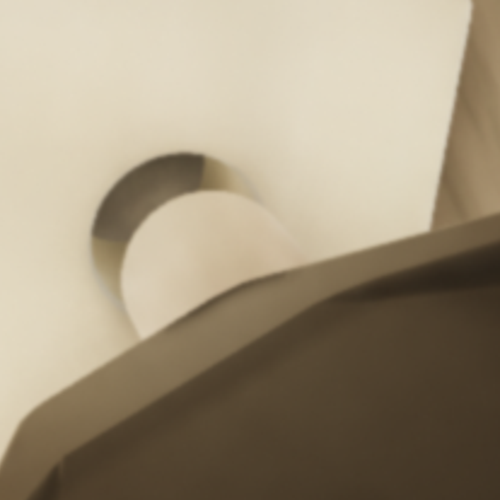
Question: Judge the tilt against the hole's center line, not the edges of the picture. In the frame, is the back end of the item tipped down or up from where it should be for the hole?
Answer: up
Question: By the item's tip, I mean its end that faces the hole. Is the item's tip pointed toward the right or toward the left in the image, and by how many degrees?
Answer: Toward the right, 3°
